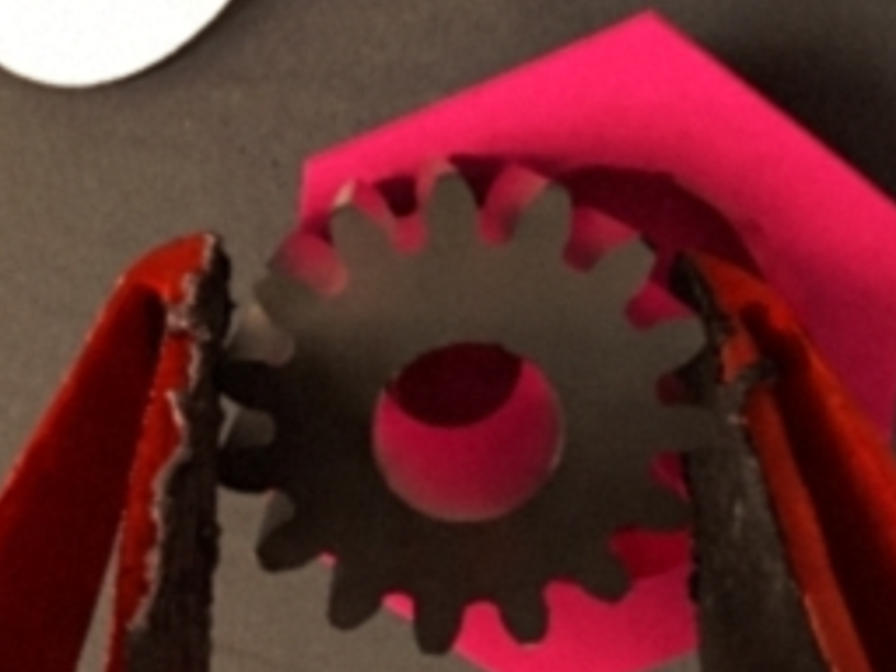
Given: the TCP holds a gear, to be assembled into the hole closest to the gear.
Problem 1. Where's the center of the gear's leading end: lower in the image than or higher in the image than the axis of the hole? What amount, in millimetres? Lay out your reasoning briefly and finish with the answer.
Leading end at (450, 358), hole at (607, 384)
Gap along the axis ≈ 1.8 mm
Pushed straight in, it lands at (450, 355)
Its miss has a component of 30.8 px up in the image
Scale that way ≈ 9.15 px/mm
Offset = 30.8 / 9.15 = 3.4 mm
Answer: 3.4 mm higher

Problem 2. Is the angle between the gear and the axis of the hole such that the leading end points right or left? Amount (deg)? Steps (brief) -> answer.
Leading end at (450, 358)
20 mm back along its center line: (463, 413)
If it were straight, that would be at (449, 404)
The difference has a component of 14.2 px right
At about 11.67 px/mm, that's 14.2 / 11.67 = 1.2 mm
Its back end leans asin(1.2 / 20) = 3° that way, so its leading end points left
Answer: 3° left

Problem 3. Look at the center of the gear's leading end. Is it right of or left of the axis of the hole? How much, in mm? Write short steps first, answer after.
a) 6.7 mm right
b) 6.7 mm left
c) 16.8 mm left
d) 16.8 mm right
Leading end at (450, 358), hole at (607, 384)
Gap along the axis ≈ 1.8 mm
Pushed straight in, it lands at (450, 355)
Its miss has a component of 157.9 px left
Scale that way ≈ 9.4 px/mm
Offset = 157.9 / 9.4 = 16.8 mm
Answer: c

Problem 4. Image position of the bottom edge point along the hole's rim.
(598, 586)

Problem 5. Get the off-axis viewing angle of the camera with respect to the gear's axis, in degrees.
14

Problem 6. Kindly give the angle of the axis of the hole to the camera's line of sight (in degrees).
15
